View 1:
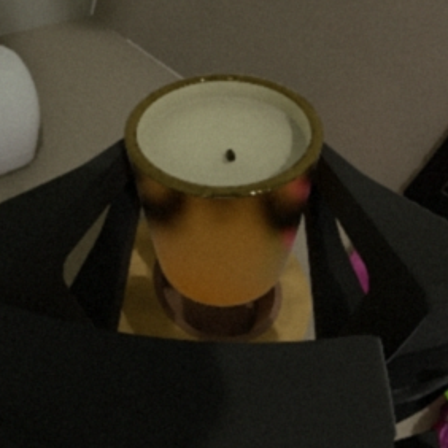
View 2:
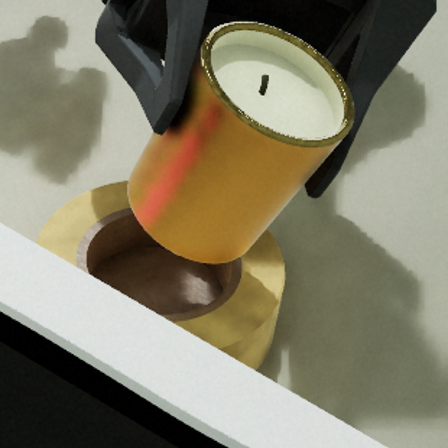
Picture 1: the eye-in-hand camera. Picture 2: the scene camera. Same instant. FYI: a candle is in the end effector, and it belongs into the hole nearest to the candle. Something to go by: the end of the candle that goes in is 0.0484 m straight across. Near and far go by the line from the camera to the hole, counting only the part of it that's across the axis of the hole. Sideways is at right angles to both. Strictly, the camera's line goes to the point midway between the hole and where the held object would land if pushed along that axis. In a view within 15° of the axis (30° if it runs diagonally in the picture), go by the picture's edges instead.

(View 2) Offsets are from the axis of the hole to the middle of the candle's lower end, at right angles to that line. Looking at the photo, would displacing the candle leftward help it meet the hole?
Yes
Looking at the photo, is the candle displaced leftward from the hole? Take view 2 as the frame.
No
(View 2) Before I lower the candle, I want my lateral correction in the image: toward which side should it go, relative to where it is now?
The left.
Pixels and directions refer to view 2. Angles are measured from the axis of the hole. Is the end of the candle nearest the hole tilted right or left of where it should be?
left
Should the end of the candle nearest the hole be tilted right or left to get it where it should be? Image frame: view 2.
right
